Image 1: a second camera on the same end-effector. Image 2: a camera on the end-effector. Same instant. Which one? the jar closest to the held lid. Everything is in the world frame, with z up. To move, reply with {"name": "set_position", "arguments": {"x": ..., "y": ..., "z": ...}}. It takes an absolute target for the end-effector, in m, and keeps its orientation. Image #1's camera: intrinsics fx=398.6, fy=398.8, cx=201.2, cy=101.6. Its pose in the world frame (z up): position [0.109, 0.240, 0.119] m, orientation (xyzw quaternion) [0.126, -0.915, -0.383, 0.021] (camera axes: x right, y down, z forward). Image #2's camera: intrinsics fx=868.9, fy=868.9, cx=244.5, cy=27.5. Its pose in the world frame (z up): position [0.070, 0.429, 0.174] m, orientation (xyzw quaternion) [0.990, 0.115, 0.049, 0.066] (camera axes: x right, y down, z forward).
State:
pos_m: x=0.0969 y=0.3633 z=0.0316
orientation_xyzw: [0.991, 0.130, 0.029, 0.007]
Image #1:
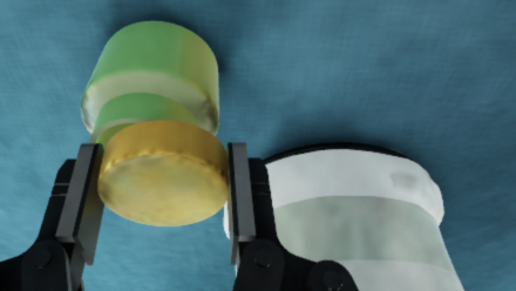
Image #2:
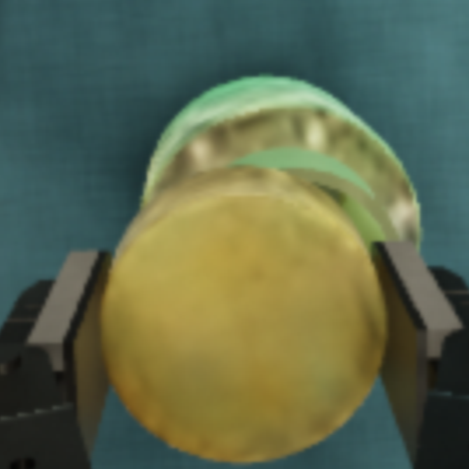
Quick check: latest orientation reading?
[0.991, 0.130, 0.029, 0.007]

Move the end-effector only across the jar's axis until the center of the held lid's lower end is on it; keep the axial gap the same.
{"name": "set_position", "arguments": {"x": 0.1060, "y": 0.3662, "z": 0.0316}}

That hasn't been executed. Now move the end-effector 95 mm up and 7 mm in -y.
{"name": "set_position", "arguments": {"x": 0.0969, "y": 0.3563, "z": 0.1266}}
